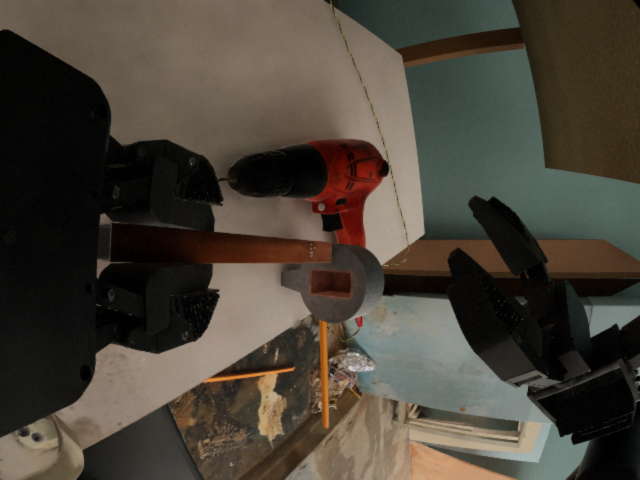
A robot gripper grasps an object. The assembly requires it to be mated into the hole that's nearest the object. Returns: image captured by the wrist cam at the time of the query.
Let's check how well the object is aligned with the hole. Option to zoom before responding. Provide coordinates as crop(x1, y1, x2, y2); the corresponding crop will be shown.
crop(130, 80, 390, 340)
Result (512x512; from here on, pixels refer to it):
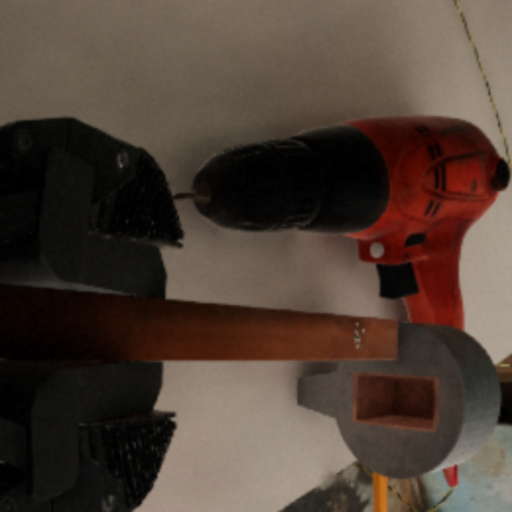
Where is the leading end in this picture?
(361, 338)
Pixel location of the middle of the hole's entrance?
(394, 401)
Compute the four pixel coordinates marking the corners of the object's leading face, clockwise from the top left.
(328, 319), (398, 319), (397, 359), (327, 356)
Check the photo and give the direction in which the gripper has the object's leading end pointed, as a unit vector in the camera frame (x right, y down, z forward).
[0.54, 0.05, 0.84]
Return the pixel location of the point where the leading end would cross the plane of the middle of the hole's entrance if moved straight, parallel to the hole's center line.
(381, 339)
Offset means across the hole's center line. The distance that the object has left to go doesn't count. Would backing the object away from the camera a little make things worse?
Yes
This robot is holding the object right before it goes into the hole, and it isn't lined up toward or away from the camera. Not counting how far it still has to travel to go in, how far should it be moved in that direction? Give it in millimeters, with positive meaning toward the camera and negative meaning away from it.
+6.2 mm
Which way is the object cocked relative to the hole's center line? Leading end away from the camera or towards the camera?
away
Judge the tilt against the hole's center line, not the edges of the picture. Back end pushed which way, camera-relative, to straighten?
Away from the camera.
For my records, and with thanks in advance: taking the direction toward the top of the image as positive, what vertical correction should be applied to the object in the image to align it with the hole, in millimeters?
-30.7 mm
